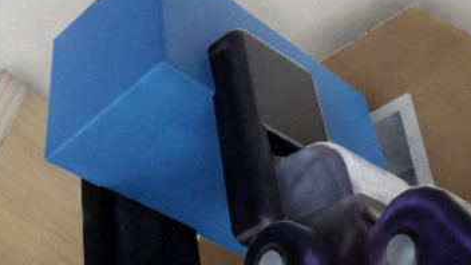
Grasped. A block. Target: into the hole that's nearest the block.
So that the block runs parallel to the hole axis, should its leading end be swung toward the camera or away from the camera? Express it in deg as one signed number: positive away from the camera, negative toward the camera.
+1
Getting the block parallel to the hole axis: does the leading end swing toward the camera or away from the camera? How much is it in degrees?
Away, 1°
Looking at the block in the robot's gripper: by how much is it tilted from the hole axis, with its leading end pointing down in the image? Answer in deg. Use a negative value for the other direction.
-3
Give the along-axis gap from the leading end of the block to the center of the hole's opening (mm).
4 mm
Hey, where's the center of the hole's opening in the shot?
(350, 201)
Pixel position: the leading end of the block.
(325, 184)
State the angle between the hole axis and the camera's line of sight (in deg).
44°
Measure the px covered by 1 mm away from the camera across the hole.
3.5
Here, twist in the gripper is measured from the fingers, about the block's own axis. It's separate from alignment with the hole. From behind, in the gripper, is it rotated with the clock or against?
against
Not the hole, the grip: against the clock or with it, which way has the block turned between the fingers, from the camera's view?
against
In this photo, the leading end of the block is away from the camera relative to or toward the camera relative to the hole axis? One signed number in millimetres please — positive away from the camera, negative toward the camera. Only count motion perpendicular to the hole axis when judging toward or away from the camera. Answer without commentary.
+4
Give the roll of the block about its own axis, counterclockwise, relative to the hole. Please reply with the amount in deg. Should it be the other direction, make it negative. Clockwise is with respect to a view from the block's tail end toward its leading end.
+4
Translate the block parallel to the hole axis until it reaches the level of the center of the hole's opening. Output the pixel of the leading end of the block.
(338, 193)
